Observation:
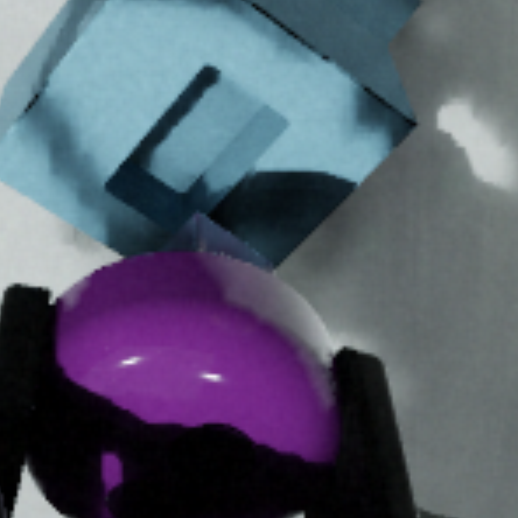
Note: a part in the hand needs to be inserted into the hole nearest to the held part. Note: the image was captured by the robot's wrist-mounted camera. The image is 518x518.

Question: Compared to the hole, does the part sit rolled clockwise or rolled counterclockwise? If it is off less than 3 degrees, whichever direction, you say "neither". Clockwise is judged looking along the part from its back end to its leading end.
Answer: neither
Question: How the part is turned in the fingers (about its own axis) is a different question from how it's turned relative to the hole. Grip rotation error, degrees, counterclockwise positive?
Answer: -24°
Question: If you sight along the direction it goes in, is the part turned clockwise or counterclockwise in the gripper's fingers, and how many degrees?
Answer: Clockwise, 24 degrees
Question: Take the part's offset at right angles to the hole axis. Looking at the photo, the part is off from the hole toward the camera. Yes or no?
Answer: No
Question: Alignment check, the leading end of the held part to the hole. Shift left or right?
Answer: Right
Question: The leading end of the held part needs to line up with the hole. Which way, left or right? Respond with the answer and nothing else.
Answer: Right
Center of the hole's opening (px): (194, 155)
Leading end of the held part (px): (180, 291)
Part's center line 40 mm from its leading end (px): (180, 473)
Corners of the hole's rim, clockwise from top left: (207, 61), (292, 122), (183, 240), (100, 188)
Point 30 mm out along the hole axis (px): (197, 251)
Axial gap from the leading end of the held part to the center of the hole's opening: 26.4 mm
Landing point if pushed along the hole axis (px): (179, 205)
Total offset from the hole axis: 10.5 mm
